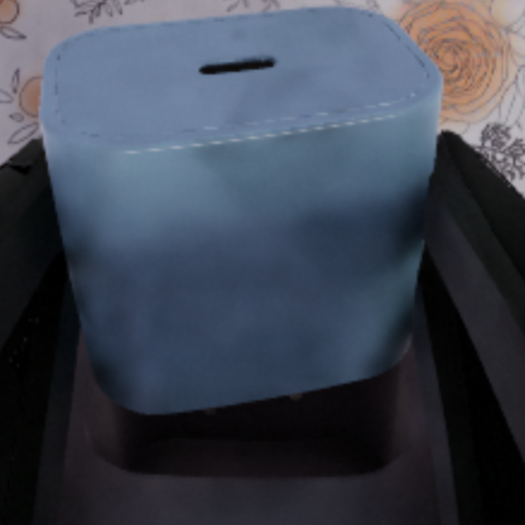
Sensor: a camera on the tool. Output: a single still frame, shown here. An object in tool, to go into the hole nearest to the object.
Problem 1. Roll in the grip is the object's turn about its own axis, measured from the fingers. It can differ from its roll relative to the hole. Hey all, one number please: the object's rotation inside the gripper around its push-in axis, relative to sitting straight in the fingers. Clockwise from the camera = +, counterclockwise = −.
-13°
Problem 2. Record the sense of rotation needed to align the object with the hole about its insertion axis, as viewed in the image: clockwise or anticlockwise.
clockwise
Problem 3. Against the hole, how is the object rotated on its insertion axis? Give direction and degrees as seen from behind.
Anticlockwise 14°
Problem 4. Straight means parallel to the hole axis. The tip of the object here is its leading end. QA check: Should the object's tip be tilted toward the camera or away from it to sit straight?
The tip should be tilted 6° toward the camera.
